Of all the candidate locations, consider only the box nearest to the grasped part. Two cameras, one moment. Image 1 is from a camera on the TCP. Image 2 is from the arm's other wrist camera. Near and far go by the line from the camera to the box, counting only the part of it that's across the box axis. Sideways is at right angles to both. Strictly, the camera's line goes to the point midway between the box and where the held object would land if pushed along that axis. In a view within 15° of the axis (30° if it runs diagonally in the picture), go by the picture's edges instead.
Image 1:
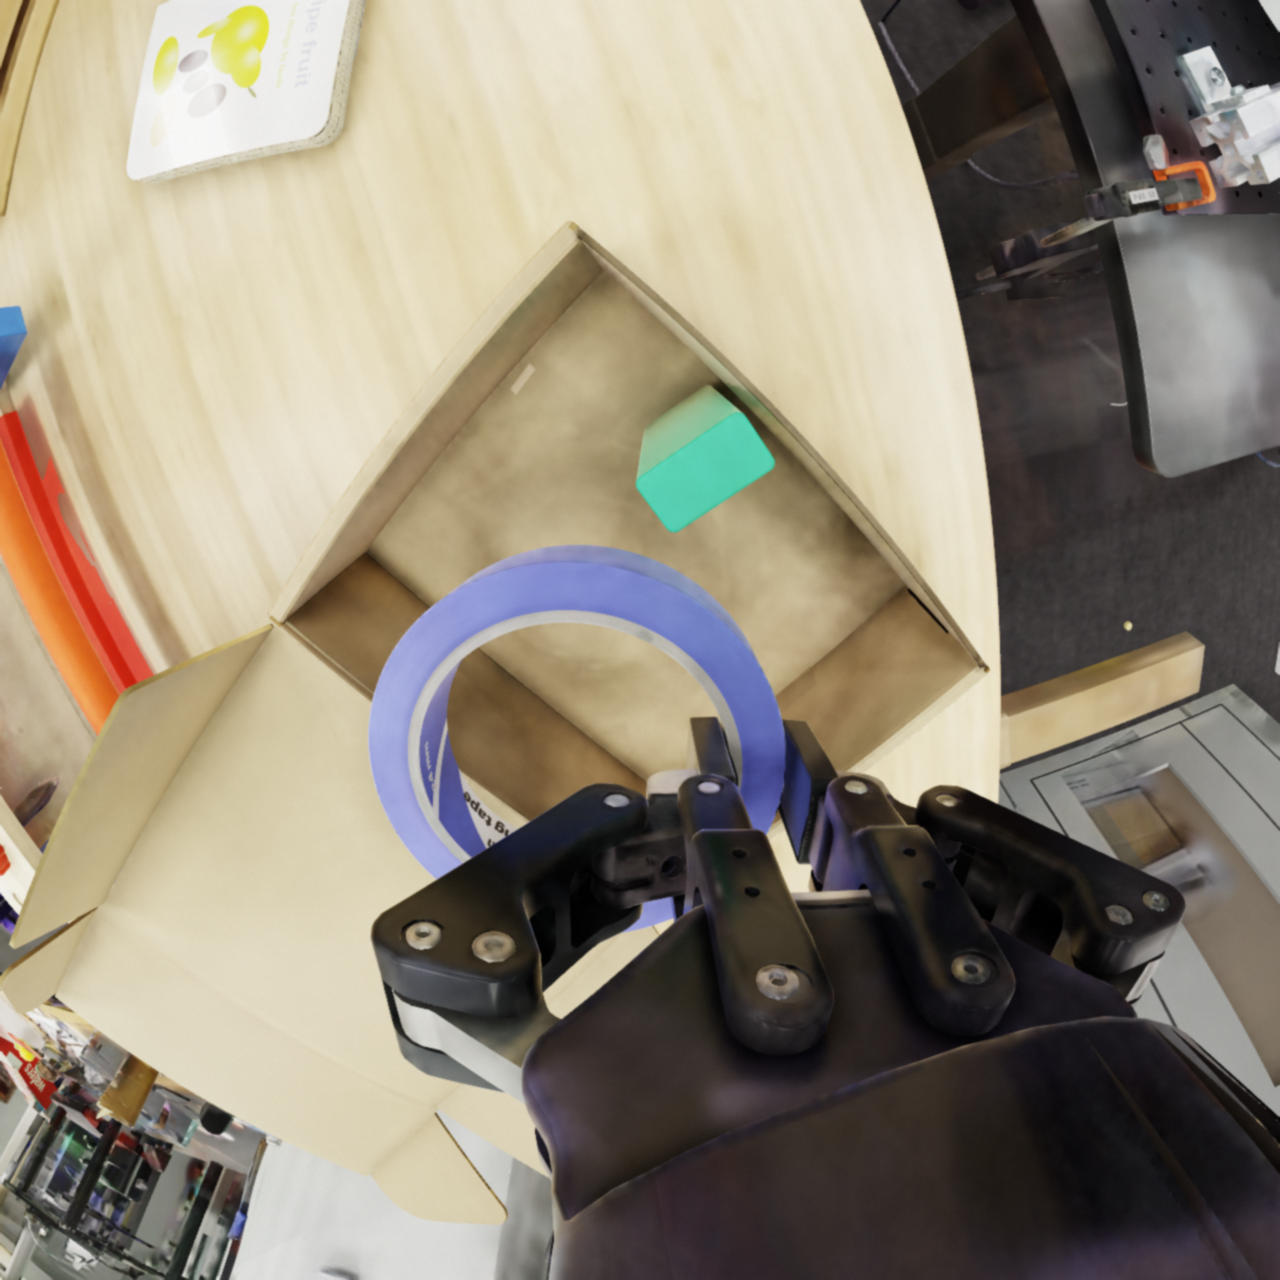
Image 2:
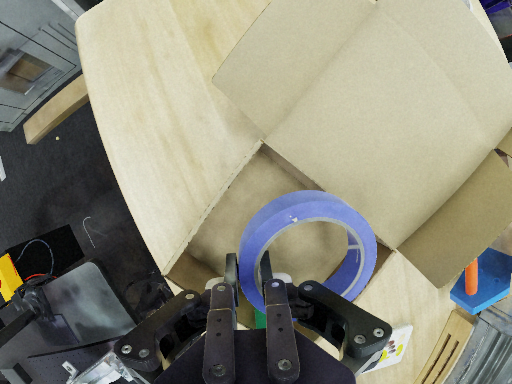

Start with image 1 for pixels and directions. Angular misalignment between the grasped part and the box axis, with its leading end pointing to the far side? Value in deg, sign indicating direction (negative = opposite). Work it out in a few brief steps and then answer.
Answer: Leading end at [581, 732]
20 mm back along its center line: [574, 766]
If it were straight, that would be at [572, 777]
The difference has a component of 10.2 px to the near side
At about 3.17 px/mm, that's 10.2 / 3.17 = 3.2 mm
Its back end leans asin(3.2 / 20) = 9° that way, so its leading end points to the far side
Final answer: 9

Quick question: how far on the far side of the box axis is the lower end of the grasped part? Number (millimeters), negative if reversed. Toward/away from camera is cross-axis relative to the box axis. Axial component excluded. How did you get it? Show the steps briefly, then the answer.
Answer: Image 1: leading end at [581, 732], box at [625, 643]
Image 2: leading end at [303, 252], box at [287, 268]
Let g be the gap along the axis, d the offset away from image 1's camera, and s the offset to the right in image 1
s ≈ -8.2 mm
In image 1 it looks 25.6 mm out along the axis: 0.44 g + 0.89 d + 0.05 s = 25.6
In image 2 it looks -6.0 mm out along the axis: 0.45 g - 0.8 d - 0.39 s = -6.0
Solving: g = 16.8 mm, d = 20.9 mm
Final answer: 20.9
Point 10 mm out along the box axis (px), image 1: [623, 659]
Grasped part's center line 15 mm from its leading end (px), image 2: [308, 262]
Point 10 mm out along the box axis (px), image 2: [289, 273]
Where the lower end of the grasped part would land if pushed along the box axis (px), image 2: [299, 246]
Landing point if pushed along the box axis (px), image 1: [587, 701]

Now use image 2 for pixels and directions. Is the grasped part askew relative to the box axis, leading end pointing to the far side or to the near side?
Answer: Near side

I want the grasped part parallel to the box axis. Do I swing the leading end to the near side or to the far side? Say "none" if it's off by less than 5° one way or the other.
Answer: Far side
